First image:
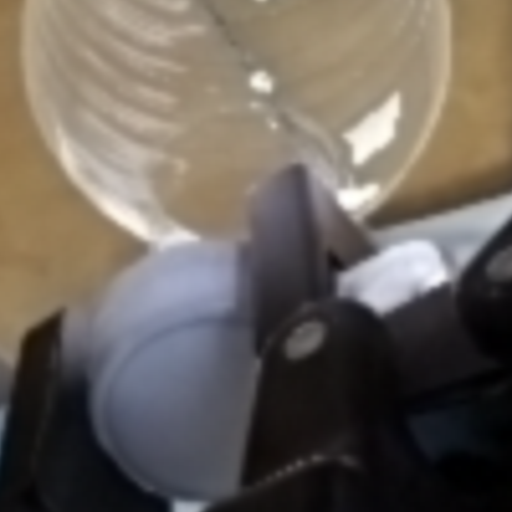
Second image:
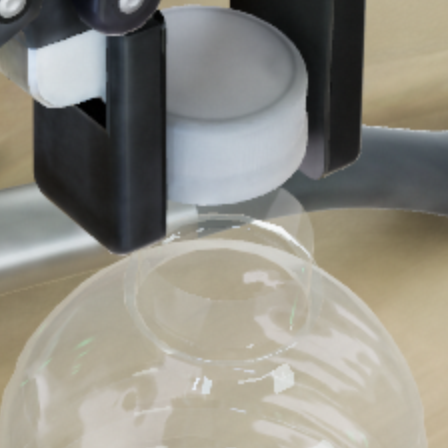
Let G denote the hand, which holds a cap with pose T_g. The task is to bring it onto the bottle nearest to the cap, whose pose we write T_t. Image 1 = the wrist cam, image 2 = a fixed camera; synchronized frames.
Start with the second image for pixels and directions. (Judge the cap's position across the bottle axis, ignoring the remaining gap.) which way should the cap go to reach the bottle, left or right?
right

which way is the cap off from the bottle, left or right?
left
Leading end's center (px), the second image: (199, 136)
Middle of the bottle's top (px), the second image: (223, 282)
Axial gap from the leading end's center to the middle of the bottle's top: 28 mm
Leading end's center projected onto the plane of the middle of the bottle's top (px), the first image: (210, 196)
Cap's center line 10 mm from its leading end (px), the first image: (216, 401)
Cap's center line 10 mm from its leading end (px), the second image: (204, 77)
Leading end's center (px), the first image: (213, 347)

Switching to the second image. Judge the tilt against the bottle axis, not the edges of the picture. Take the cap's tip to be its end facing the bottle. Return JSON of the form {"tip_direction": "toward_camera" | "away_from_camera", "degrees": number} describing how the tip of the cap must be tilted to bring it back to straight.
{"tip_direction": "away_from_camera", "degrees": 7}

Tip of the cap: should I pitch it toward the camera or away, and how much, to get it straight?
Away, 7°
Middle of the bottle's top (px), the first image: (243, 200)

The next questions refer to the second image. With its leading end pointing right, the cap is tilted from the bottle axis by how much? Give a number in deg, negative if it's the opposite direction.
-1
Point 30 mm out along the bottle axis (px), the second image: (231, 131)
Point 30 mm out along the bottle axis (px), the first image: (251, 361)
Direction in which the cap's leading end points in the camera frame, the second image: [-0.10, 0.73, 0.68]
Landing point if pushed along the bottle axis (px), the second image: (192, 278)
